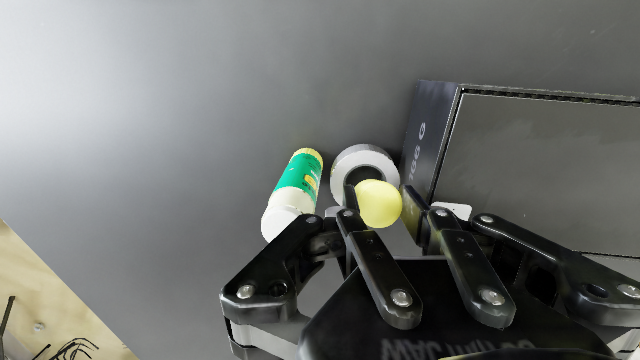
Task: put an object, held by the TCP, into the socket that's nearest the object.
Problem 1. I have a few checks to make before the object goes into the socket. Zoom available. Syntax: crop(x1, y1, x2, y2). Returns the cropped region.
crop(300, 140, 420, 260)
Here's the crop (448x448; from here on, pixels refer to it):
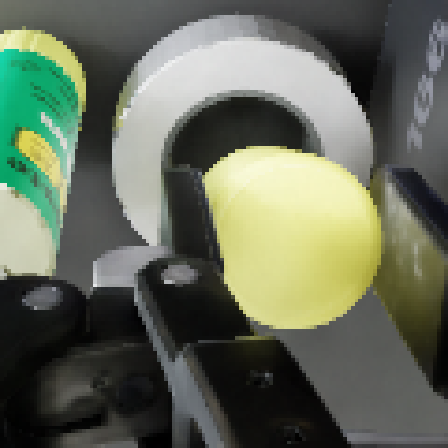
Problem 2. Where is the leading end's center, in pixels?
(265, 222)
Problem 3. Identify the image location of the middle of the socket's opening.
(241, 165)
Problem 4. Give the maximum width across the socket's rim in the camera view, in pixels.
148
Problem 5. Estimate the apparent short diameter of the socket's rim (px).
132
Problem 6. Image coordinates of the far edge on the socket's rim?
(256, 227)
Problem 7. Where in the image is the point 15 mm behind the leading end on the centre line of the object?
(279, 232)
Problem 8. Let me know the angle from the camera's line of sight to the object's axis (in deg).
12
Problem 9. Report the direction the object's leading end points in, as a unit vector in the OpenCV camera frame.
[0.03, -0.04, 1.00]
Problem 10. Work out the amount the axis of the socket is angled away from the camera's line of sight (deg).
25
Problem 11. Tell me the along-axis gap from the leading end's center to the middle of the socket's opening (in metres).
0.0302
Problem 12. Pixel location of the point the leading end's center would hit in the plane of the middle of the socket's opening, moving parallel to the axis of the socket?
(250, 162)
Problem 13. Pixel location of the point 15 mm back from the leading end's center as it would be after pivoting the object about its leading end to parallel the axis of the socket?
(274, 260)
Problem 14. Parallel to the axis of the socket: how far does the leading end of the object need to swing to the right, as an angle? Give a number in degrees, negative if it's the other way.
8
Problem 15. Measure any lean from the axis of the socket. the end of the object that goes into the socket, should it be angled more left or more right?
right
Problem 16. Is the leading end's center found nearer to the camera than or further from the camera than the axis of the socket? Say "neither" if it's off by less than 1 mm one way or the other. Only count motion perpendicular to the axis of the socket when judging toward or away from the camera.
neither
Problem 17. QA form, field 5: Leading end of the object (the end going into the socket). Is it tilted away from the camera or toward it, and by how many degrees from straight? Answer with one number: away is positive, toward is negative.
20°
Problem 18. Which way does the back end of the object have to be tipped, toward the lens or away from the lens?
Away from the lens
